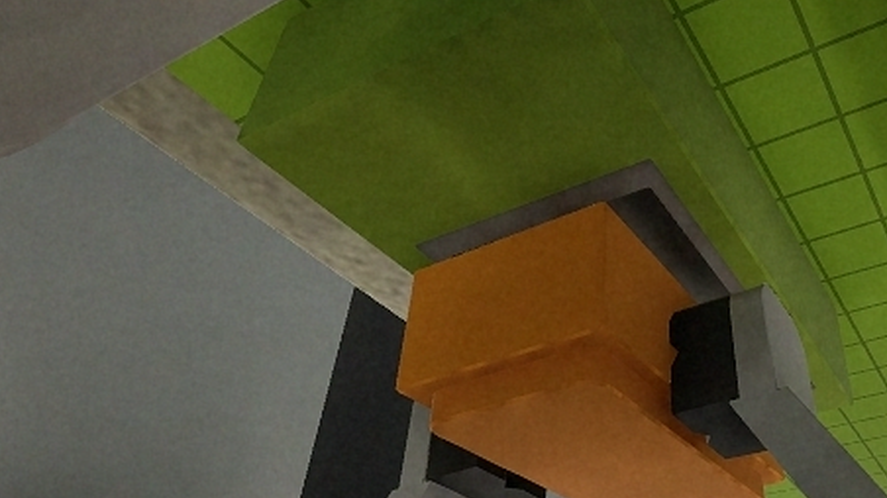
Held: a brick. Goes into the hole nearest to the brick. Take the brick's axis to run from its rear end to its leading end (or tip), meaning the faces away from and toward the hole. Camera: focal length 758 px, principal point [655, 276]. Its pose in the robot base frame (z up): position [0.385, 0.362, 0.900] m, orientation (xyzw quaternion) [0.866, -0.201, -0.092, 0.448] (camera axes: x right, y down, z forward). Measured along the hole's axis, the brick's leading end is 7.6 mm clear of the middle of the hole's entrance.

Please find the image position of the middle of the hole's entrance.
[645, 328]

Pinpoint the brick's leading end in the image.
[618, 335]

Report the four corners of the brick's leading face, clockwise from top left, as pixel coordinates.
[413, 270], [604, 199], [772, 384], [627, 420]

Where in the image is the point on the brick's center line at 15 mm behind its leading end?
[620, 419]

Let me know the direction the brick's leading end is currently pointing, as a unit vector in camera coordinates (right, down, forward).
[-0.04, -0.83, 0.56]

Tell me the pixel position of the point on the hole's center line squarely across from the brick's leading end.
[646, 364]

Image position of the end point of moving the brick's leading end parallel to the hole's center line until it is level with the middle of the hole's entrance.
[618, 298]

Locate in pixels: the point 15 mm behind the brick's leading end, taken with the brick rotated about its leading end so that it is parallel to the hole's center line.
[617, 418]

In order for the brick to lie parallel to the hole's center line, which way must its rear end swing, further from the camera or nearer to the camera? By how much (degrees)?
1° nearer

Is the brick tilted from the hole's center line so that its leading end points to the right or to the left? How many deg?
1° left

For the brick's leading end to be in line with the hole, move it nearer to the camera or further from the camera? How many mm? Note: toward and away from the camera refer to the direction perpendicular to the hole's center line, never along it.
10.0 mm further

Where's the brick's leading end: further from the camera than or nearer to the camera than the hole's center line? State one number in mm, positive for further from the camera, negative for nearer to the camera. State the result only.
-10.0

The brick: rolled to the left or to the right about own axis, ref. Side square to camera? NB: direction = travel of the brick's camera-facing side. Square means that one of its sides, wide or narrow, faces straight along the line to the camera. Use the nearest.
Left

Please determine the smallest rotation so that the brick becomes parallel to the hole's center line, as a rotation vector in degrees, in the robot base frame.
[-2, -1, 0]

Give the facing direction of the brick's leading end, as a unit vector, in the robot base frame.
[-0.01, 0.03, -1.00]

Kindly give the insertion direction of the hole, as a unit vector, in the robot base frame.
[0.00, 0.00, -1.00]

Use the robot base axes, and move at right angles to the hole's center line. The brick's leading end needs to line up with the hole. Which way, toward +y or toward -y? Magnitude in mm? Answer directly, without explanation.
11.1 mm -y

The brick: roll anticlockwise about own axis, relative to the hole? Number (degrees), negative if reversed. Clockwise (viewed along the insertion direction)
+1
